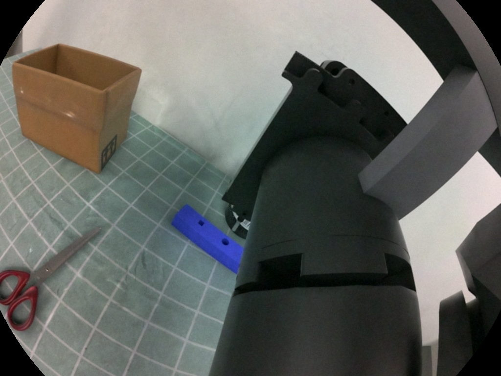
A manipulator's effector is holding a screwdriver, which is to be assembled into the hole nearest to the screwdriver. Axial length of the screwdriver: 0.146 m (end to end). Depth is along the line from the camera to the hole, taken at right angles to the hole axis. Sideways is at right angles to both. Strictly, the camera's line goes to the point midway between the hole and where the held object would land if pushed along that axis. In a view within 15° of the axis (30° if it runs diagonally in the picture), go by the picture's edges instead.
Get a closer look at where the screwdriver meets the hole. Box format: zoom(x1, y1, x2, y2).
zoom(180, 190, 280, 290)
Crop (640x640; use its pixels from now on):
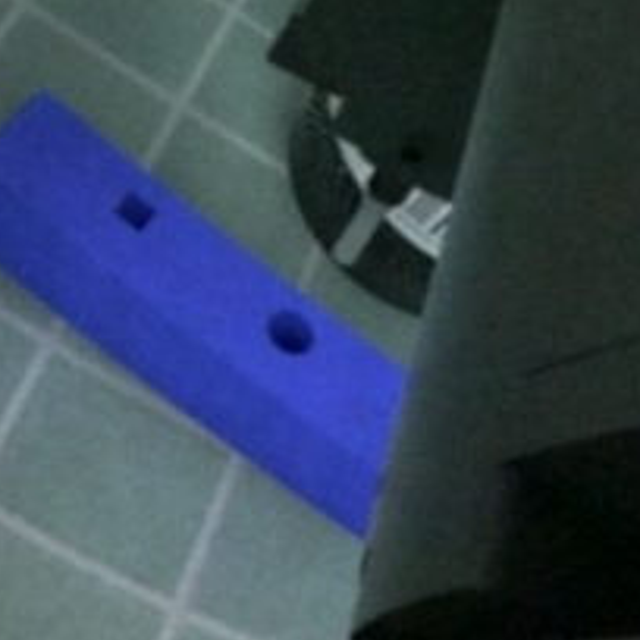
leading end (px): (341, 258)
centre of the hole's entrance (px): (290, 332)
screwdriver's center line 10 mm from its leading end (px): (367, 219)
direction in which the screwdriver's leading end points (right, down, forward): [-0.50, 0.81, 0.31]
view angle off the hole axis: 37°
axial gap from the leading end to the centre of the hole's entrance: 30 mm
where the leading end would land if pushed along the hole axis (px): (272, 325)
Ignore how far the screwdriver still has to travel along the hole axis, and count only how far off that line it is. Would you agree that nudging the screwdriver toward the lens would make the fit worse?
Yes
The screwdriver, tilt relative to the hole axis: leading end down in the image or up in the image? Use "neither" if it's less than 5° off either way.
down
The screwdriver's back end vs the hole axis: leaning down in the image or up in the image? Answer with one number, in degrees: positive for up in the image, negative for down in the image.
+11
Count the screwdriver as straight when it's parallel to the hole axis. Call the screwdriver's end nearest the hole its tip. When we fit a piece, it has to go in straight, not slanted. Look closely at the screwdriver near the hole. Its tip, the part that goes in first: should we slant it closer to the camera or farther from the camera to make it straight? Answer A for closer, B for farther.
B
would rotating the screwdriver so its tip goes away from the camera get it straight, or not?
yes
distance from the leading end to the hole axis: 4 mm
